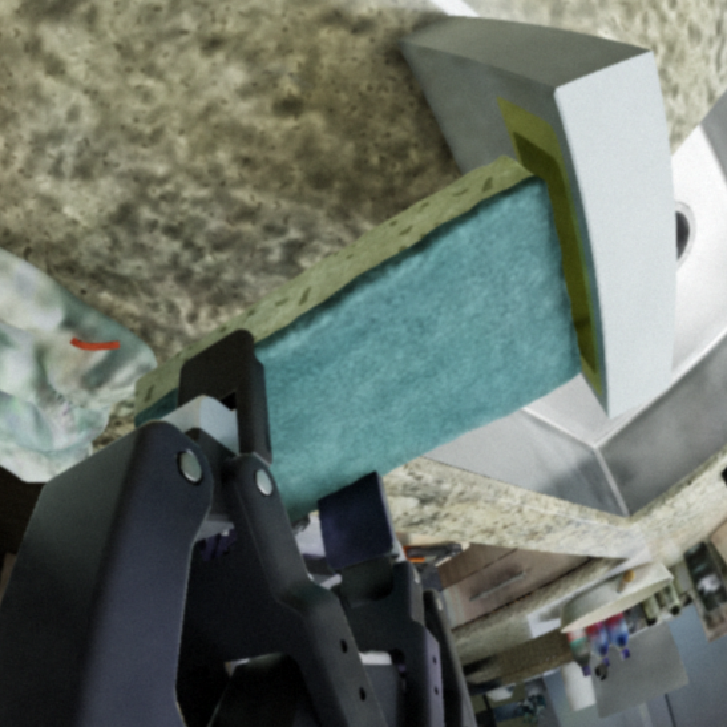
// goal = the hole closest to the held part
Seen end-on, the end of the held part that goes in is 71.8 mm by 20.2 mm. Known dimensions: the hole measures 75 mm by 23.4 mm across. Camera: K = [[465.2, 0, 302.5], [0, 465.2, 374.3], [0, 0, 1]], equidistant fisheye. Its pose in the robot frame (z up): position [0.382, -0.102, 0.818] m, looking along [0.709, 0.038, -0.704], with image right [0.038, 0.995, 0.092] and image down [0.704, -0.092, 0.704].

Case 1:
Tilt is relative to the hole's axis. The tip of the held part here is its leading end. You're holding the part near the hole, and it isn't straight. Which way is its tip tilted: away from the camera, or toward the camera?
away
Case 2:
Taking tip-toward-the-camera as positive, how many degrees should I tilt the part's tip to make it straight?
2 degrees
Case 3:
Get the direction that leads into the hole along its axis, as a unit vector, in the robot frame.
[-0.49, 0.87, 0.00]
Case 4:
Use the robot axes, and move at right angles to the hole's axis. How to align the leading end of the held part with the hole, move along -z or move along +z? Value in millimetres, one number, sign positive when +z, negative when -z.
1.8
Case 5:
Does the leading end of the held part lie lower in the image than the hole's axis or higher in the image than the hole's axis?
Lower
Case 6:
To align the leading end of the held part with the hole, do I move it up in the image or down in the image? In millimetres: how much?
Up, 0.8 mm
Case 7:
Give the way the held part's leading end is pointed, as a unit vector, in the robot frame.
[-0.50, 0.87, -0.07]
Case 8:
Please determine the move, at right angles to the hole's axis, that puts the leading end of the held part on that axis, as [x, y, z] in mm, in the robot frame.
[-2.5, -1.4, 1.8]
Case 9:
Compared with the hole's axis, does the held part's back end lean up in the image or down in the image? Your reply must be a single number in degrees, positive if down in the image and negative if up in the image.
3
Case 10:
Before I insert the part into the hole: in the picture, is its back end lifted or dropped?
Dropped
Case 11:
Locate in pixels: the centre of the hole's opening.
(563, 264)
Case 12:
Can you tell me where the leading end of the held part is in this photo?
(556, 271)
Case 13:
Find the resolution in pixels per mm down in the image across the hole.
3.8
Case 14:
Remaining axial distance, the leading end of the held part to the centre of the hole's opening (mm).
2.0 mm
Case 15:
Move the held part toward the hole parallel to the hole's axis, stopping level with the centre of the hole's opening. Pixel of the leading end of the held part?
(562, 268)
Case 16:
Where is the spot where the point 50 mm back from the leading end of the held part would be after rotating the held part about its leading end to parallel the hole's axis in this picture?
(397, 350)
